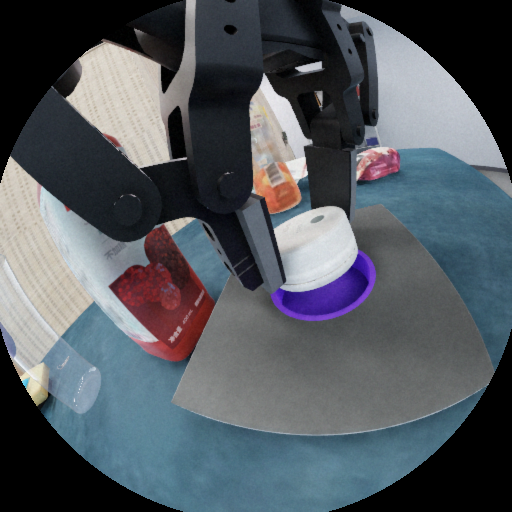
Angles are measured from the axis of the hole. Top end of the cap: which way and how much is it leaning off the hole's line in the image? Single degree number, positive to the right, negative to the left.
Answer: -7.7°

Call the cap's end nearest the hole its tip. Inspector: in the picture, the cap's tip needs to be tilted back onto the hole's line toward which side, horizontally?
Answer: Left

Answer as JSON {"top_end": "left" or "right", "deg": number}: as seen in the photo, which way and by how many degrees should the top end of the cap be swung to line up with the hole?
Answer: {"top_end": "right", "deg": 7.7}

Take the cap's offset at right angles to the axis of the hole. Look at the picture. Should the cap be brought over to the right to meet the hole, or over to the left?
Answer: right

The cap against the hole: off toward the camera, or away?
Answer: away

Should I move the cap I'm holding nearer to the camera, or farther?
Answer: I should move it nearer.

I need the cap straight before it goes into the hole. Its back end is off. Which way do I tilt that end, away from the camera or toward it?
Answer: Toward the camera.

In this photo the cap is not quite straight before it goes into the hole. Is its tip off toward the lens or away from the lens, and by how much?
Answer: Toward the lens, 6.6°

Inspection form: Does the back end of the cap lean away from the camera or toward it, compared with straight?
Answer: The back end leans 6.6° away from the camera.
